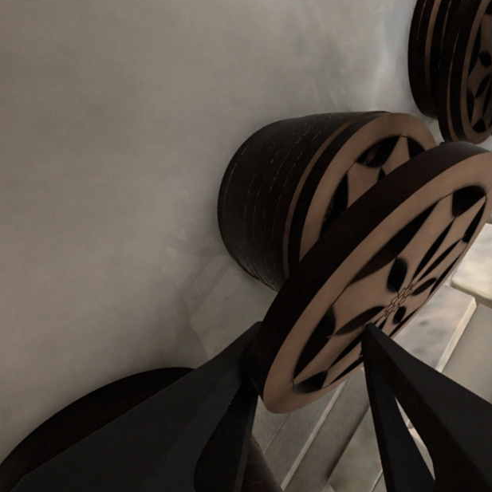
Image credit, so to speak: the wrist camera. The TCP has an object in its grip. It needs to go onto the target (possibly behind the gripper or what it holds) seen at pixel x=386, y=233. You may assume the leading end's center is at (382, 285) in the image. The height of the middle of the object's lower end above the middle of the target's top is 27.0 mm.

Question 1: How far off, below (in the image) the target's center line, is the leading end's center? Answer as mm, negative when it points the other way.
27
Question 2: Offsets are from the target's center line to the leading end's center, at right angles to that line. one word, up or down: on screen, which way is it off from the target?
down
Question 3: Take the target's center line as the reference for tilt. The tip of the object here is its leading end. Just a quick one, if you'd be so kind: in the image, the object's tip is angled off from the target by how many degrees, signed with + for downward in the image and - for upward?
-15°
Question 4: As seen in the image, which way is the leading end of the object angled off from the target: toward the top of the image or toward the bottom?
top
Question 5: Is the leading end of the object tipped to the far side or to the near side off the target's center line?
Near side
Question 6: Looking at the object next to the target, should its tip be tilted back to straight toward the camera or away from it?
Its tip should be tilted back away from the camera.
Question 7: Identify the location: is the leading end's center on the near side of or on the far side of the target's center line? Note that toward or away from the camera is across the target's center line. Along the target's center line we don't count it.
Near side
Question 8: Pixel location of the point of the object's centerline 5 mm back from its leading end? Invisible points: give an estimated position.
(390, 293)
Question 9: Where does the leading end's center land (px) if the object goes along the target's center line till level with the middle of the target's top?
(341, 264)
